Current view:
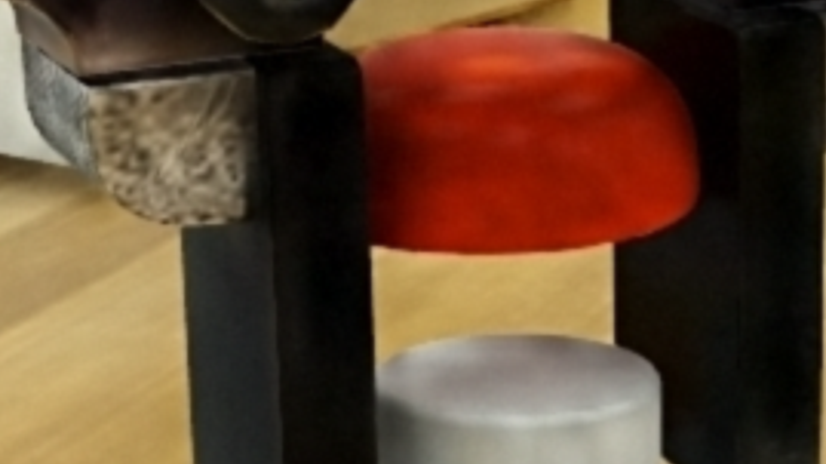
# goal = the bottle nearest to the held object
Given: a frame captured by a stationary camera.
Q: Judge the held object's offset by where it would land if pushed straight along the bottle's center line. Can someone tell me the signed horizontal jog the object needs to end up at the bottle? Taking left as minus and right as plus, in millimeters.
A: +1.0 mm
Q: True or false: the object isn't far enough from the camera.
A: False
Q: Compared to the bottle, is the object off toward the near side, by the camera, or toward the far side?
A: Toward the far side, 2.0 mm.
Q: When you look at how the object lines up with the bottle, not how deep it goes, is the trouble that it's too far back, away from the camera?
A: Yes
